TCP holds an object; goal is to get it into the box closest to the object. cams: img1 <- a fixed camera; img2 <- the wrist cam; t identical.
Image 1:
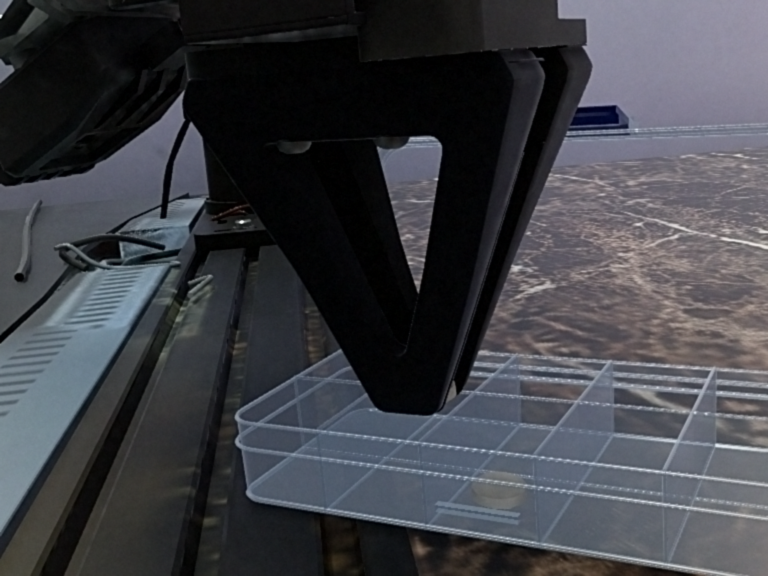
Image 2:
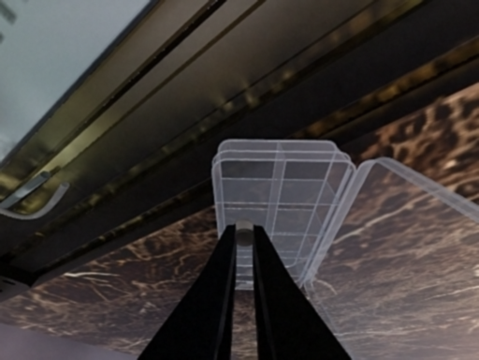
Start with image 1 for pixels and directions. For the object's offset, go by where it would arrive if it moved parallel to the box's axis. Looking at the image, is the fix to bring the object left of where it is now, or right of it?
The fix is to bring it left.
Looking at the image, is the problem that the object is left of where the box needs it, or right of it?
It's right of it.
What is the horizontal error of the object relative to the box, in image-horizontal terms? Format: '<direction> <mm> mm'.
right 7 mm
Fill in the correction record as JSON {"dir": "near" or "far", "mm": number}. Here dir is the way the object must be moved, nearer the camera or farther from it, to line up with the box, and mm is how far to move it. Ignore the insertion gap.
{"dir": "far", "mm": 4}
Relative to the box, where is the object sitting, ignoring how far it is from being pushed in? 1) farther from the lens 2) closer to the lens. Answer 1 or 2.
2
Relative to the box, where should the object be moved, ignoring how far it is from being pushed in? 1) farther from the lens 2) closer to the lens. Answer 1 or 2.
1
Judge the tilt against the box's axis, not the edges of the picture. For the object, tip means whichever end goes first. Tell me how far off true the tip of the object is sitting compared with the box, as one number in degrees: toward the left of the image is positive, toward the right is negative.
-4°
